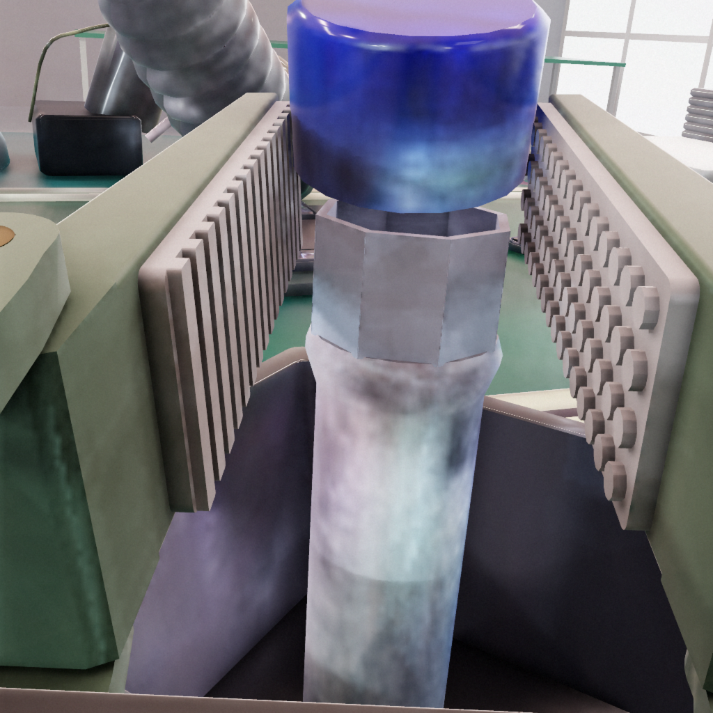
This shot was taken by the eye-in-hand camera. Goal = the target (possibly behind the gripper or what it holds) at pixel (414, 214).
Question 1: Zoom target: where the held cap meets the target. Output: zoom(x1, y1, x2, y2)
zoom(240, 0, 590, 350)
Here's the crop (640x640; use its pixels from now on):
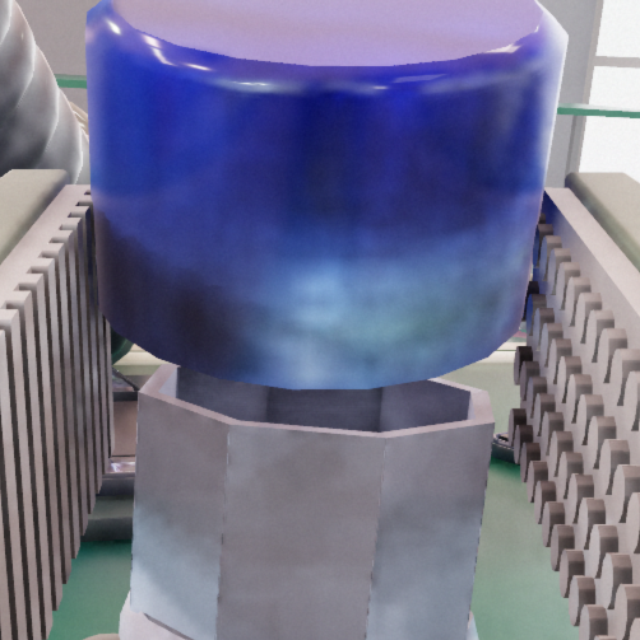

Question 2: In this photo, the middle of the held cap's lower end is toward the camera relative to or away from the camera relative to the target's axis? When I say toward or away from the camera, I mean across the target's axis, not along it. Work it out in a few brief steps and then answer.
Leading end at (308, 287), target at (319, 391)
Gap along the axis ≈ 7.2 mm
Pushed straight on, it lands at (301, 377)
Its miss has a component of 12.4 px away from the camera
Scale that way ≈ 2.56 px/mm
Offset = 12.4 / 2.56 = 4.8 mm
=> away

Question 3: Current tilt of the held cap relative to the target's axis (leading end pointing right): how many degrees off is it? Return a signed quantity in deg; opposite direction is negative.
1

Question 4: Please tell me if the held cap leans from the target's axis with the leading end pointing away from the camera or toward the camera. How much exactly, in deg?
away, 16°
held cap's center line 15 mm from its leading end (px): (320, 96)
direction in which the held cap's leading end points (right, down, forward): [-0.02, 0.78, 0.62]
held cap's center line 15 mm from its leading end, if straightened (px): (325, 87)
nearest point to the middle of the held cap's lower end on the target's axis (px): (327, 298)
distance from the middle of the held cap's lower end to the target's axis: 5.1 mm
